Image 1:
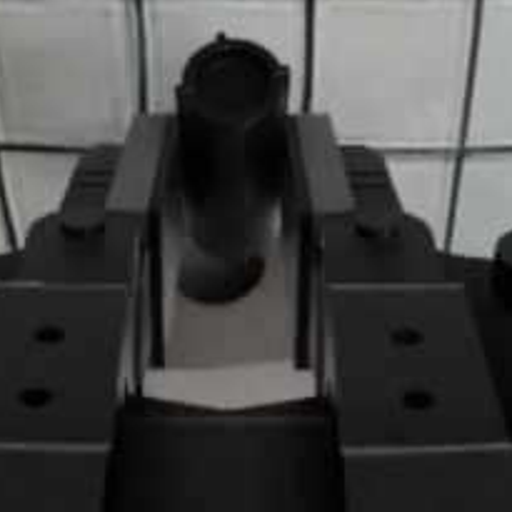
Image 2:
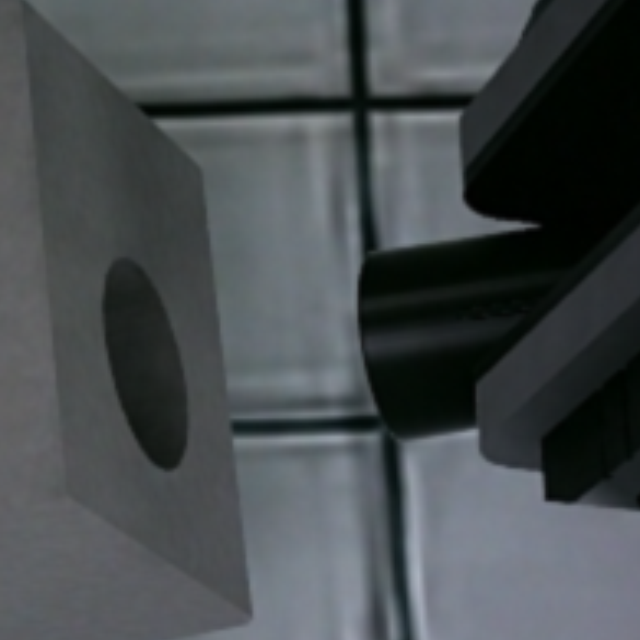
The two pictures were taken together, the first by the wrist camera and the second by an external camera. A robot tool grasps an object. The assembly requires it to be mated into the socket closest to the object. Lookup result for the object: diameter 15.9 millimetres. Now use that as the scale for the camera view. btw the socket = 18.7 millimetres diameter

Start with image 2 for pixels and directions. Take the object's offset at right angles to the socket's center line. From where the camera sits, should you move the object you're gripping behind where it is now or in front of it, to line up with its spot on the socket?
Behind

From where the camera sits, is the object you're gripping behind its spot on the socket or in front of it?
In front

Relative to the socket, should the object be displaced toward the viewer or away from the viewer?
Away from the viewer

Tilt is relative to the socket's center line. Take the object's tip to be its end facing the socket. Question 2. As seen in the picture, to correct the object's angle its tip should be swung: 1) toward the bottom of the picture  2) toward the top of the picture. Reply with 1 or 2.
1

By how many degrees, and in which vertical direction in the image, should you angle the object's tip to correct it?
3.7° down

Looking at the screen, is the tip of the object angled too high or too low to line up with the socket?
Too high

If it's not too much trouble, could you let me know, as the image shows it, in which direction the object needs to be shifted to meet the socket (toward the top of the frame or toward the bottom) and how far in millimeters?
Toward the top of the frame, 3.2 mm
